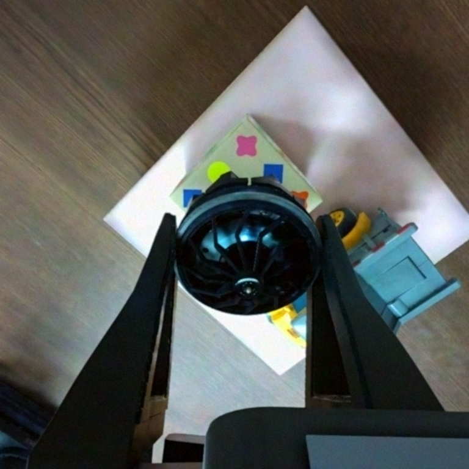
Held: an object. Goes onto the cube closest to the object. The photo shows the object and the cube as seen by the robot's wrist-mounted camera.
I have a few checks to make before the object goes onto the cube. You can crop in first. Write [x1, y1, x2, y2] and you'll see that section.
[100, 50, 360, 310]
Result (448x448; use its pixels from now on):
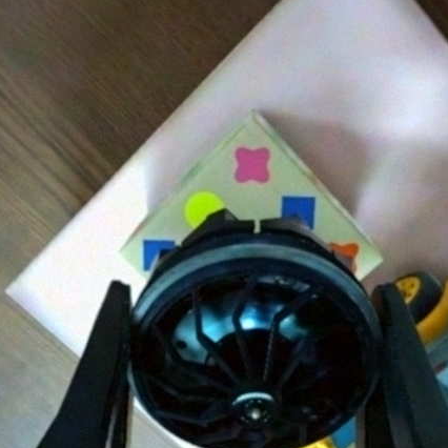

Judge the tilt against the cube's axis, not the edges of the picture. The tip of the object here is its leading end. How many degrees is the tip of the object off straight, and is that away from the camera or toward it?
12°, toward the camera

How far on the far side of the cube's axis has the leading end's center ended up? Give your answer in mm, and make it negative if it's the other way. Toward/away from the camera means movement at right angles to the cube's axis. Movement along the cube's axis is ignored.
-0.3

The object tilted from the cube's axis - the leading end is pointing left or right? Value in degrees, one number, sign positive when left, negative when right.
+1

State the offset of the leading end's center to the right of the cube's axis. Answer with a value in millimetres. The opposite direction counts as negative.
+0.5

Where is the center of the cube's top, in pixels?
(249,257)

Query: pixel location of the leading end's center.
(252,302)

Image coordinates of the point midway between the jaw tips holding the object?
(251,295)

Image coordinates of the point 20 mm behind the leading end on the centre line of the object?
(255,354)

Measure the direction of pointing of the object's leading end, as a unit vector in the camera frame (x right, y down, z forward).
[0.00, -0.55, 0.84]

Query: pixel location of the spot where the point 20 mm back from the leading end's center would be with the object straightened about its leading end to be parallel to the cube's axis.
(252,335)

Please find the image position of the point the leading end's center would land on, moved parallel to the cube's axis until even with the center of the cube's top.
(251,256)
